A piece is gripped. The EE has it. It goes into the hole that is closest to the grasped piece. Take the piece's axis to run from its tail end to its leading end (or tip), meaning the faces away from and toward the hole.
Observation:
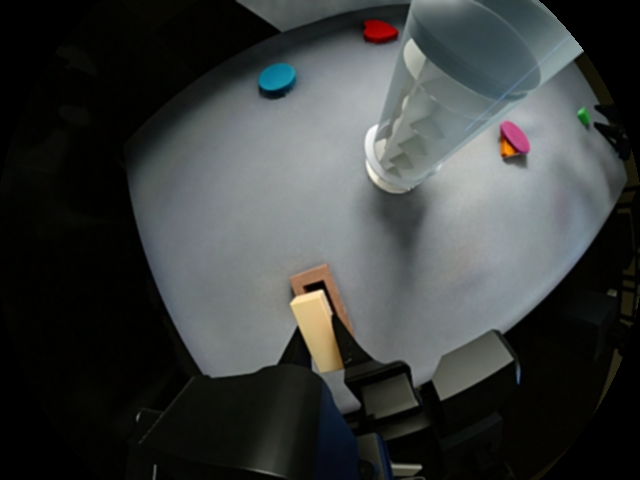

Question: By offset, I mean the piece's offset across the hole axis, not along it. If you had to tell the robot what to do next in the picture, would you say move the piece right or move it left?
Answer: I'd say move it left.
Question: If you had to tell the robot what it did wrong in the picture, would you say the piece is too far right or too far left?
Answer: I'd say it's too far right.
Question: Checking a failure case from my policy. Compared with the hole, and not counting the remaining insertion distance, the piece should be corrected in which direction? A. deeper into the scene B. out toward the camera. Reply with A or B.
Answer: A
